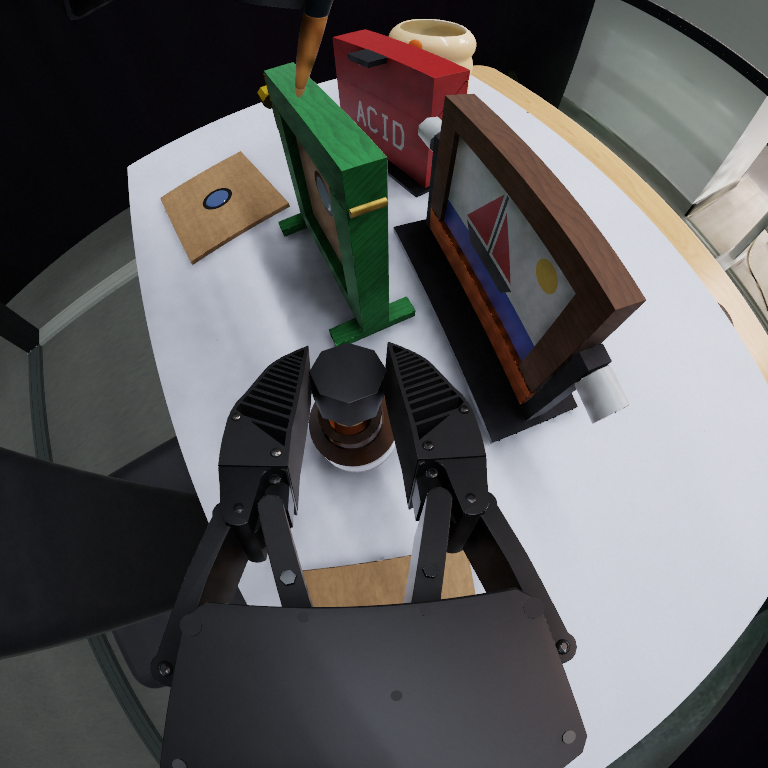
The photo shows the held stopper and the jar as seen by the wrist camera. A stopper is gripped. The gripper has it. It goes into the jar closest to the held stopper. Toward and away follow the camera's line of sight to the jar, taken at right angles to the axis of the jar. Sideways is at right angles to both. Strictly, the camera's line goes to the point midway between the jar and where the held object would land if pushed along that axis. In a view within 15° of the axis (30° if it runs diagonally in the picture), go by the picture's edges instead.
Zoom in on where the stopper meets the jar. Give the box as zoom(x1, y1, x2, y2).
zoom(290, 340, 410, 460)
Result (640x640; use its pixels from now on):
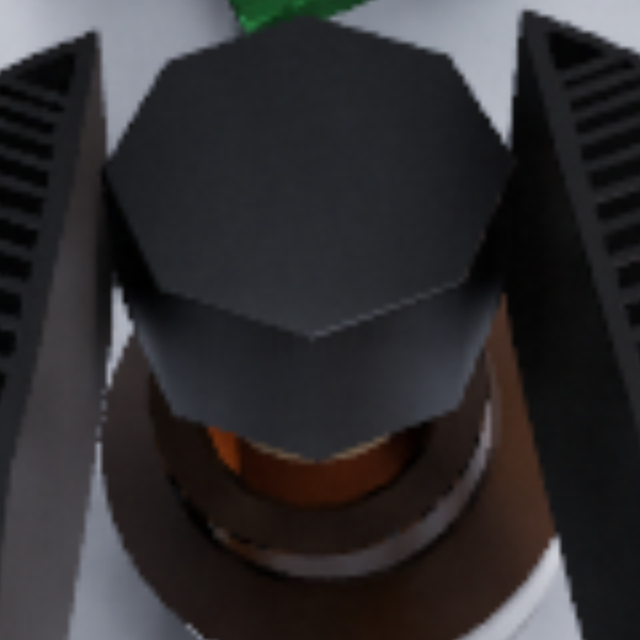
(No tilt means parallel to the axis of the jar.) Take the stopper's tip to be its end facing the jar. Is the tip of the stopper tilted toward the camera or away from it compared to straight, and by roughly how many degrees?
Toward the camera, 14.5°
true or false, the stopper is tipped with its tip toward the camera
true
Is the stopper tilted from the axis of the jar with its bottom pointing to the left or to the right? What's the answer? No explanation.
Left
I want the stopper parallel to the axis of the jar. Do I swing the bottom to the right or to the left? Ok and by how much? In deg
10.3° right
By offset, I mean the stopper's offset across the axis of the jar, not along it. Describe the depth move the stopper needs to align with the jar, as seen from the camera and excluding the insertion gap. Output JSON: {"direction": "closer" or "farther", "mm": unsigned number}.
{"direction": "farther", "mm": 4.3}
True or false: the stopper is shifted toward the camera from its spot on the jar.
True
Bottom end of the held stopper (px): (315, 370)
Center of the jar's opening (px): (316, 387)
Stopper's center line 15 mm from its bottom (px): (312, 270)
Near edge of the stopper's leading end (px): (356, 461)
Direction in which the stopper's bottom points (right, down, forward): [-0.06, 0.60, 0.80]
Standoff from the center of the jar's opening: 19.8 mm
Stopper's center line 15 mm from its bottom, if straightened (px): (296, 319)
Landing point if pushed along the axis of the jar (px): (336, 425)
